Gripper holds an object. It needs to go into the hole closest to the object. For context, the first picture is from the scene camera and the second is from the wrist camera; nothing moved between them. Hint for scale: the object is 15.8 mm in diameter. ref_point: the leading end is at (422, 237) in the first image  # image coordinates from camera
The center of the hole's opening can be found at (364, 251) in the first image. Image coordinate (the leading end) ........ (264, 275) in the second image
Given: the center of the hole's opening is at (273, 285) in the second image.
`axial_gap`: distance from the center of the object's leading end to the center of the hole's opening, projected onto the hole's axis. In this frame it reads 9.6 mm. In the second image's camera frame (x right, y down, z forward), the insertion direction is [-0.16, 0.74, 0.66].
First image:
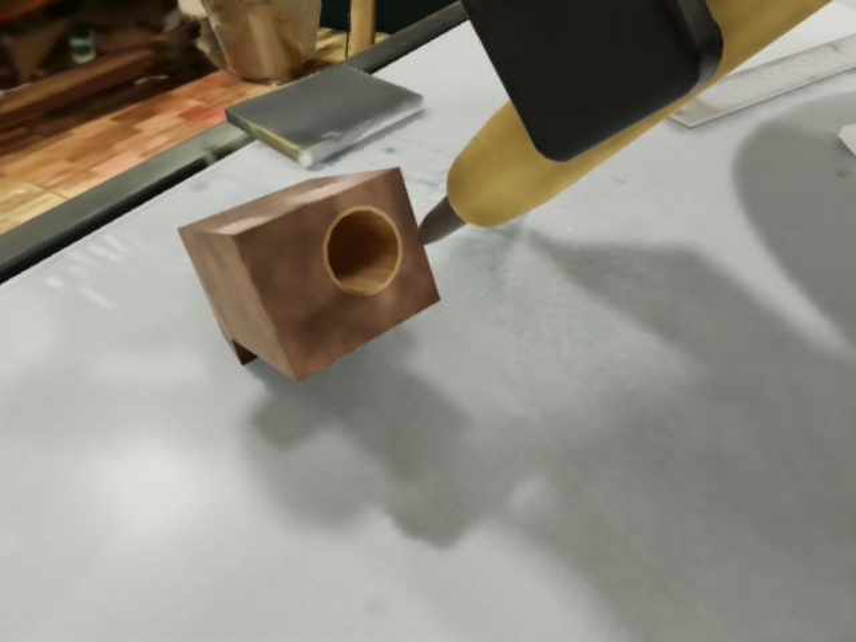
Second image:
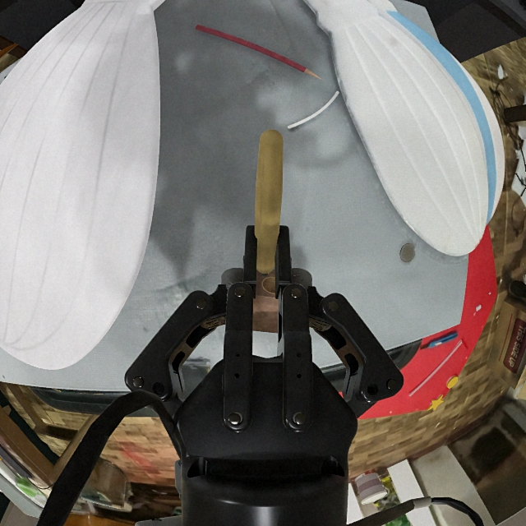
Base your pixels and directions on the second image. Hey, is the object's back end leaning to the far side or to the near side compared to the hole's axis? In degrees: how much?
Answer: Near side, 25 degrees

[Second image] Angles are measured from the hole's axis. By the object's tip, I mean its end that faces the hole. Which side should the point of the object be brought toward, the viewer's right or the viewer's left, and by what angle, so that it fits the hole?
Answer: The viewer's left, 3°

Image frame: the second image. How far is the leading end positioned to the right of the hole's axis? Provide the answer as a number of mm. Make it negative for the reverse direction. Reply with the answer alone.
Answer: -8.7
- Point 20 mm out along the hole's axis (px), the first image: (417, 257)
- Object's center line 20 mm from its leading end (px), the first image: (479, 191)
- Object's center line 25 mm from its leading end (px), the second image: (265, 261)
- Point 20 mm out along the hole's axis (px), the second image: (278, 267)
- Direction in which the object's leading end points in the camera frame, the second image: [-0.01, 0.42, 0.91]
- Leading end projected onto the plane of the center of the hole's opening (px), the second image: (262, 283)
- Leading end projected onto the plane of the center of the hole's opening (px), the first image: (397, 235)

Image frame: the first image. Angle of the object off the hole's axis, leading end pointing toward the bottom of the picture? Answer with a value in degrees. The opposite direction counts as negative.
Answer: 25
